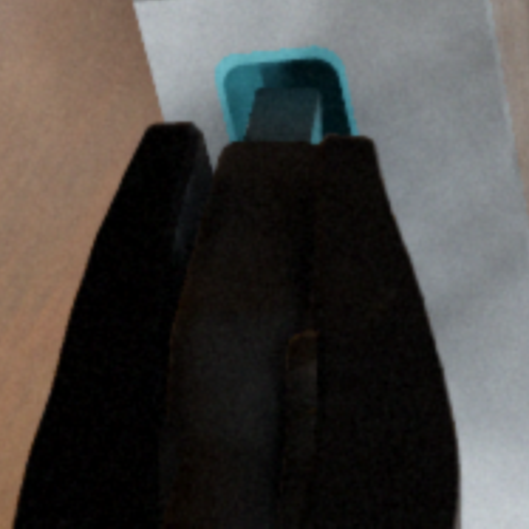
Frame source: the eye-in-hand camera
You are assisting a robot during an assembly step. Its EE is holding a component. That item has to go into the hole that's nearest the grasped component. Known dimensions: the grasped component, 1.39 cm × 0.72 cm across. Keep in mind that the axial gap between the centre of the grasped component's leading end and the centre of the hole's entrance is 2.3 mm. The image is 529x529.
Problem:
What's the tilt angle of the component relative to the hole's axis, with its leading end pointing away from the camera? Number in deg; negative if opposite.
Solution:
+11
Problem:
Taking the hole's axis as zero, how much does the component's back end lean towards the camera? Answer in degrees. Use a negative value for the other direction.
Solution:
+11
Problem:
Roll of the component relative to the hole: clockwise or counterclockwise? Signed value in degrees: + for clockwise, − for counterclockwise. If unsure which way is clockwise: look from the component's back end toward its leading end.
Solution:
+9
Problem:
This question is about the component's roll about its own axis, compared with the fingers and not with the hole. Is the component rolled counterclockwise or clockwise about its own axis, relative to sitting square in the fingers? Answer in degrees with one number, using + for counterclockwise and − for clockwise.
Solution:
+1
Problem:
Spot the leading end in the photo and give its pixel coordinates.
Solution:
(289, 168)
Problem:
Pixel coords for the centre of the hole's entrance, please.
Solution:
(296, 150)
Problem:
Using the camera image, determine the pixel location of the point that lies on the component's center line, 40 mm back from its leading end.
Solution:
(225, 505)
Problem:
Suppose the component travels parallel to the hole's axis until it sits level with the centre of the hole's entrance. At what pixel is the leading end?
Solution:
(293, 149)
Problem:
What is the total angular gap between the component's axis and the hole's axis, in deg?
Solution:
11°
